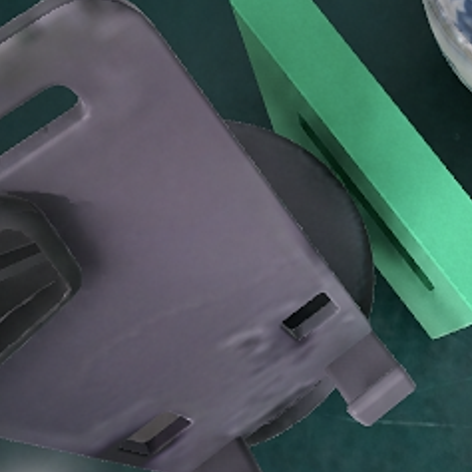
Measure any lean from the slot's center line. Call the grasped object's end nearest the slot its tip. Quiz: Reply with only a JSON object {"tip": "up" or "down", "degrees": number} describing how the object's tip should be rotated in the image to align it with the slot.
{"tip": "down", "degrees": 2}
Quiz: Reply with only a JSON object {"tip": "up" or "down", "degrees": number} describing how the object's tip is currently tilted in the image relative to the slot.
{"tip": "up", "degrees": 2}
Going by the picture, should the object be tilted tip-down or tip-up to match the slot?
tip-down
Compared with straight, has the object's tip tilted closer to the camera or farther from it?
Closer to the camera.
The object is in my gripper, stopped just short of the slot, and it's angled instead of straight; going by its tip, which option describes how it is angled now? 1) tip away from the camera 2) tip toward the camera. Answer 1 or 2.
2
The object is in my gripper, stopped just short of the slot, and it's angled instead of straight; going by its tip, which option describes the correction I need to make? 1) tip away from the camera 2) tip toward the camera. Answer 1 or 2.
1
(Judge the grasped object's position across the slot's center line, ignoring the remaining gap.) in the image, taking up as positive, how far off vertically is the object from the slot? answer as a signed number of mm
+7.5 mm
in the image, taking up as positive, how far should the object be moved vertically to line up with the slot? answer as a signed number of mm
-7.5 mm
